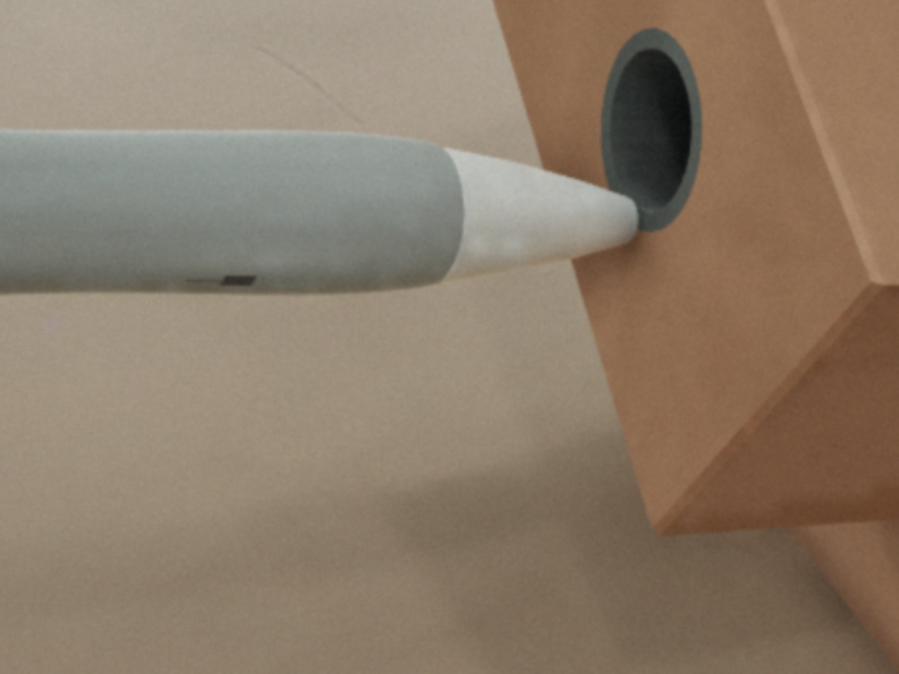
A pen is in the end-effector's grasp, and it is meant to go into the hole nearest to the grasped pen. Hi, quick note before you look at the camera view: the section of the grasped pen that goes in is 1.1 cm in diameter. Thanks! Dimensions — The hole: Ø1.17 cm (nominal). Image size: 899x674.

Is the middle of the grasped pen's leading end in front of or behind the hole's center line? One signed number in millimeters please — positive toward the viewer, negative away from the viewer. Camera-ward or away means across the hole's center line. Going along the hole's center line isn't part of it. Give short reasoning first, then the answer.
Leading end at [628, 219], hole at [649, 129]
Gap along the axis ≈ 0.3 mm
Pushed straight in, it lands at [631, 219]
Its miss has a component of 17.8 px away from the viewer
Scale that way ≈ 6.84 px/mm
Offset = 17.8 / 6.84 = 2.6 mm
=> -2.6
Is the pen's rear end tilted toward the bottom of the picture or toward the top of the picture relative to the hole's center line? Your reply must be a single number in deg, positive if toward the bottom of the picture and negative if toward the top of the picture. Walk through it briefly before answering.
Leading end at [628, 219]
30 mm back along its center line: [235, 213]
If it were straight, that would be at [231, 220]
The difference has a component of 7.8 px toward the top of the picture
At about 15.18 px/mm, that's 7.8 / 15.18 = 0.5 mm
Its rear end leans asin(0.5 / 30) = 1° that way, so its leading end points toward the bottom of the picture
=> -1
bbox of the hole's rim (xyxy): [610, 48, 691, 211]
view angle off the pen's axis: 60°
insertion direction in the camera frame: [0.89, 0.04, 0.46]
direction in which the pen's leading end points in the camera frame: [0.87, 0.05, 0.48]
